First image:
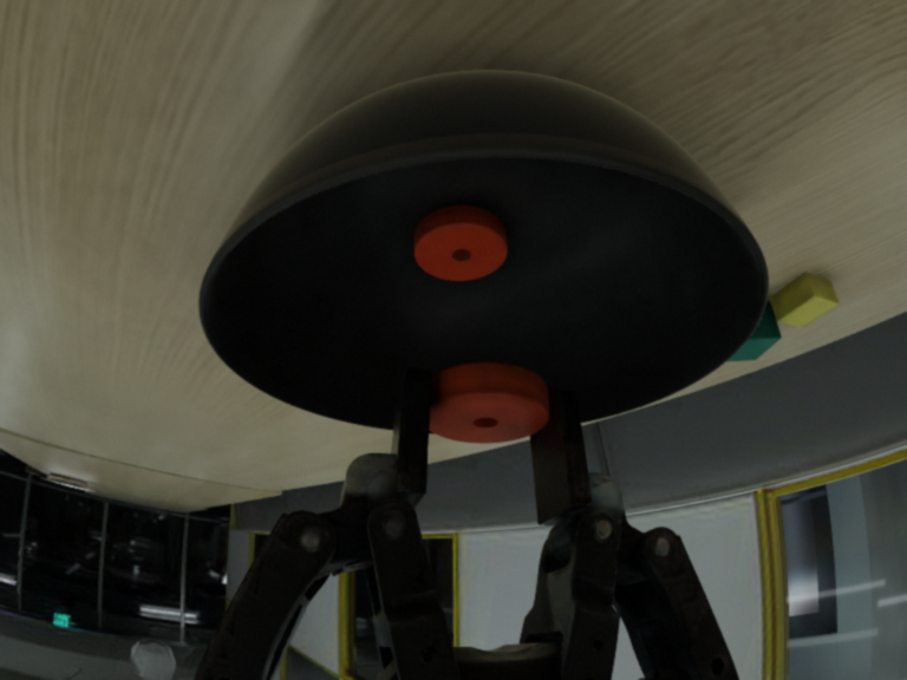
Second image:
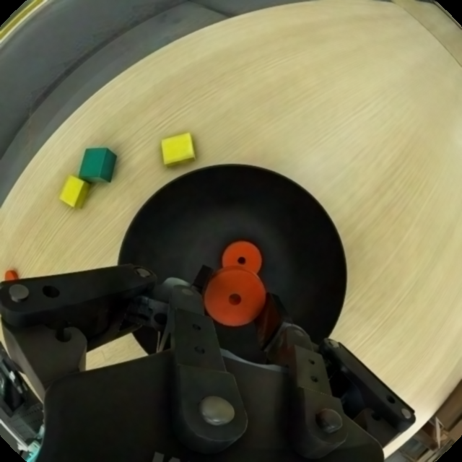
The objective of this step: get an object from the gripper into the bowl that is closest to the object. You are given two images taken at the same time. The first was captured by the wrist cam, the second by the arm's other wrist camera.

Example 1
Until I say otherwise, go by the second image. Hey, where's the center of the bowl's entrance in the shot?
(232, 288)
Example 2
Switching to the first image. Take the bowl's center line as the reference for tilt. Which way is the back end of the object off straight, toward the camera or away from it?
Toward the camera, by 7°.
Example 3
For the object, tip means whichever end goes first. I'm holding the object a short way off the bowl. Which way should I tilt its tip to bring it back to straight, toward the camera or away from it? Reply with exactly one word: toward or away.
toward
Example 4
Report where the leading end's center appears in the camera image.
(485, 391)
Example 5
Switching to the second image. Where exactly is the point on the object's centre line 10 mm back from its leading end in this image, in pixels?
(234, 299)
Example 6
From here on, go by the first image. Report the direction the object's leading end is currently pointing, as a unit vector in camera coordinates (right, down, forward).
[0.02, -0.84, 0.54]
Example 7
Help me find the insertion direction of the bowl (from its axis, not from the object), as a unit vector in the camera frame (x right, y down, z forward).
[-0.01, -0.90, 0.43]
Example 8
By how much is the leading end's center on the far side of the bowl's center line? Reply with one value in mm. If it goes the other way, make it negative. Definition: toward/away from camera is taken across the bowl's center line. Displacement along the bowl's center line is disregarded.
-1.5
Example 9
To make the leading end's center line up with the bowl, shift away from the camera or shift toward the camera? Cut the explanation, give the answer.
Away
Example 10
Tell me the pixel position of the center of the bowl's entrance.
(486, 367)
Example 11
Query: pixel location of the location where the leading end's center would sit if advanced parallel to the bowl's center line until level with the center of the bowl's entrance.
(484, 365)
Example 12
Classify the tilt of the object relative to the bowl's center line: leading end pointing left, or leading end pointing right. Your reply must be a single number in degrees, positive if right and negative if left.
1
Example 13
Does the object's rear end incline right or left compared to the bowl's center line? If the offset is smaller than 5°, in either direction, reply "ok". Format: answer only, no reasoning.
ok
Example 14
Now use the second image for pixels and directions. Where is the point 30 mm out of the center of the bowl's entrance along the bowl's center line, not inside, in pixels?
(234, 300)
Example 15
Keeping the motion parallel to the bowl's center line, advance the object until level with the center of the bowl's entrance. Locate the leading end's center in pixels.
(233, 290)
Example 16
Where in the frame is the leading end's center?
(234, 293)
